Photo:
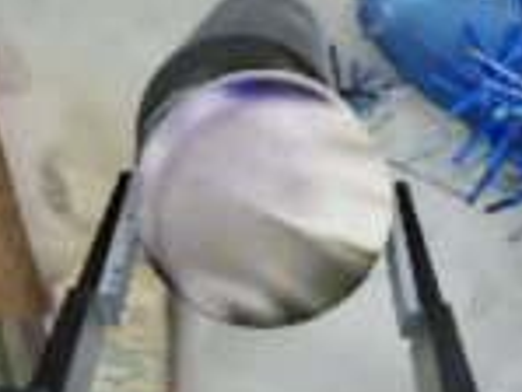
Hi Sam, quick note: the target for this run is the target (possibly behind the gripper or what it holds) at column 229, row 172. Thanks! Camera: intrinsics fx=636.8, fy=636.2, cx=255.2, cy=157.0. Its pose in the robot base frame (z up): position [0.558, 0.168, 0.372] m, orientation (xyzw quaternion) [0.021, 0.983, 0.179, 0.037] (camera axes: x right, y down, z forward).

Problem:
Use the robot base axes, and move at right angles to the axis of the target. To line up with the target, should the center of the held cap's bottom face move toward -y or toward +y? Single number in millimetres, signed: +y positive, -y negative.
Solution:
-1.7

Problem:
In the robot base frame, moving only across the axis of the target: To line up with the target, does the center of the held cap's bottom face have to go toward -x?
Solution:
No

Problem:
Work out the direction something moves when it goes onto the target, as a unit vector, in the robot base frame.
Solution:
[0.00, 0.00, -1.00]

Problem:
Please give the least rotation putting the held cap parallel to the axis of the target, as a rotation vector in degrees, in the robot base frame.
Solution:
[-8, 1, 0]

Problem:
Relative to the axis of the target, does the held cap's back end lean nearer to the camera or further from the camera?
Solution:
Nearer

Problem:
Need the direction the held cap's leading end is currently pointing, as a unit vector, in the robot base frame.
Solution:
[0.02, 0.14, -0.99]

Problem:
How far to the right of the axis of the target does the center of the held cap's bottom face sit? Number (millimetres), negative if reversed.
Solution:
11.0

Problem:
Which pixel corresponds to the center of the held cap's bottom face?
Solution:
[264, 184]

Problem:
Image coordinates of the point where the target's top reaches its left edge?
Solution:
[133, 153]

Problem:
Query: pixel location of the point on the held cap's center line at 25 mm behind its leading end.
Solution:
[260, 209]

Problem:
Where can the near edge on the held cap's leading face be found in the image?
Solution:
[287, 71]

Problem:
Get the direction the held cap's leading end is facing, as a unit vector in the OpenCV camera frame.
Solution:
[0.05, -0.22, 0.97]

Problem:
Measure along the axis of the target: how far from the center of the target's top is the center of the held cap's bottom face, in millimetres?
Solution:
Unclear from this far: about 1 to 22 mm. A closer look would settle it.

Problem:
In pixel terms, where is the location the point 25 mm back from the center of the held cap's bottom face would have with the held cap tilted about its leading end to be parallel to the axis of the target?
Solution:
[259, 221]

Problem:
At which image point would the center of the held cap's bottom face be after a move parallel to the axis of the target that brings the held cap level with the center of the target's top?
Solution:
[265, 177]

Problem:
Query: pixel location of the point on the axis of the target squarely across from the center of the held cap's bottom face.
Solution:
[227, 180]
